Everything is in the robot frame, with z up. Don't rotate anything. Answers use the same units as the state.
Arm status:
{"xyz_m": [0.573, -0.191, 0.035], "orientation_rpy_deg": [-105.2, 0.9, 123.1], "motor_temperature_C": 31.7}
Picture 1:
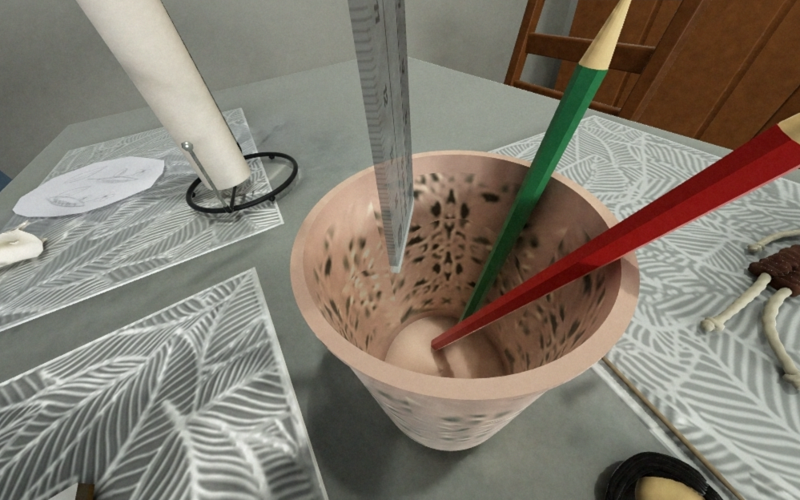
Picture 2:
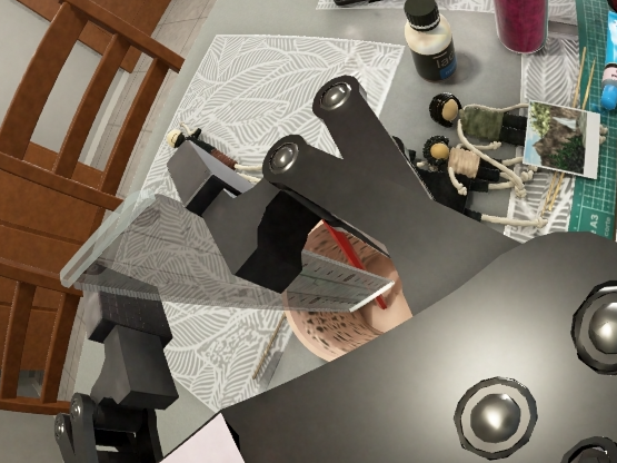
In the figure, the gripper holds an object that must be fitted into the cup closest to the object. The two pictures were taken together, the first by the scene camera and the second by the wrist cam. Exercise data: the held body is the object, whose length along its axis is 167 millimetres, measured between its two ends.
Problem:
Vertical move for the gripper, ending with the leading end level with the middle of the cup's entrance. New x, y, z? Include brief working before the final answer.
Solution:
Now at [0.573, -0.191, 0.035]
Move by [0.000, 0.000, -0.002]
x: 0.573 + 0.000 = 0.573
y: -0.191 + 0.000 = -0.191
z: 0.035 - 0.002 = 0.033
So: [0.573, -0.191, 0.033]
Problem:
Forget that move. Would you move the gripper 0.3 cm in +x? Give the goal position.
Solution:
[0.576, -0.191, 0.035]
